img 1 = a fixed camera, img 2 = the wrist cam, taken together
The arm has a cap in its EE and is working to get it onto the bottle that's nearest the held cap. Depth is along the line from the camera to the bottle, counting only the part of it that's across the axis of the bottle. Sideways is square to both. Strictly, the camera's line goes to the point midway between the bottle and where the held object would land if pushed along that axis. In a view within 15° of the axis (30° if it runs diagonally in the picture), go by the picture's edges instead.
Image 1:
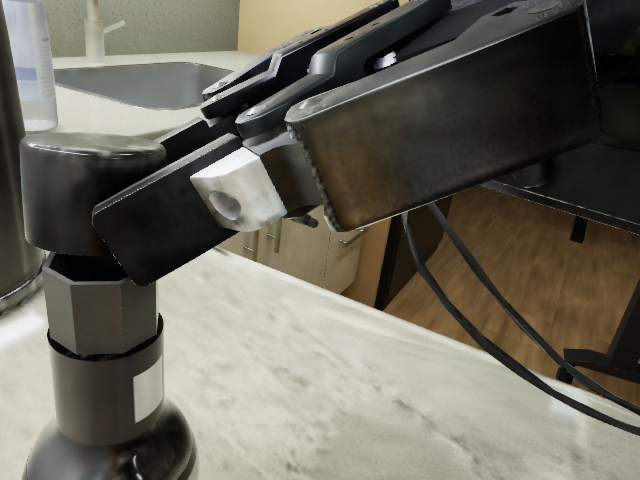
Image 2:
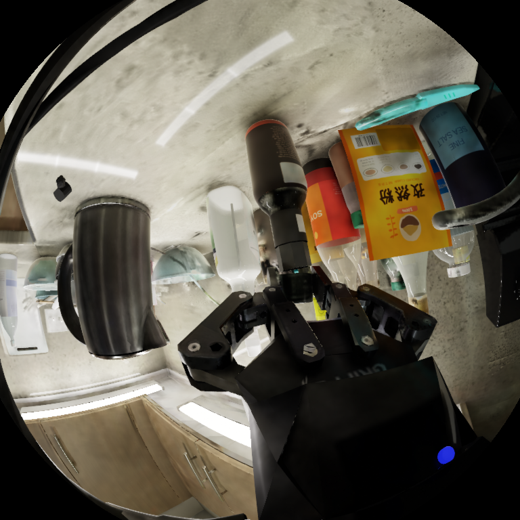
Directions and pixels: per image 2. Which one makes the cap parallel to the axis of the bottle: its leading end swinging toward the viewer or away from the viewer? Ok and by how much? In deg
4 degrees toward

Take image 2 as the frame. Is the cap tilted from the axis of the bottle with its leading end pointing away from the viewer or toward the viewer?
Away

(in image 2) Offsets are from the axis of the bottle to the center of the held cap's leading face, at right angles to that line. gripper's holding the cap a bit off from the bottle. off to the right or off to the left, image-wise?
to the left
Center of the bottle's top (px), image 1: [103, 258]
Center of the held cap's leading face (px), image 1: [99, 235]
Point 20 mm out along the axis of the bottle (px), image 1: [98, 185]
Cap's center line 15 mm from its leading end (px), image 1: [98, 178]
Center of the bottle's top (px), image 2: [295, 268]
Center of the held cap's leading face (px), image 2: [292, 275]
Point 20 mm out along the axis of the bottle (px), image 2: [300, 291]
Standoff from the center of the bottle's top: 4.9 mm
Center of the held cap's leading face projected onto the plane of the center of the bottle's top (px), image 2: [291, 269]
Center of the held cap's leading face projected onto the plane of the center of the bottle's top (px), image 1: [100, 251]
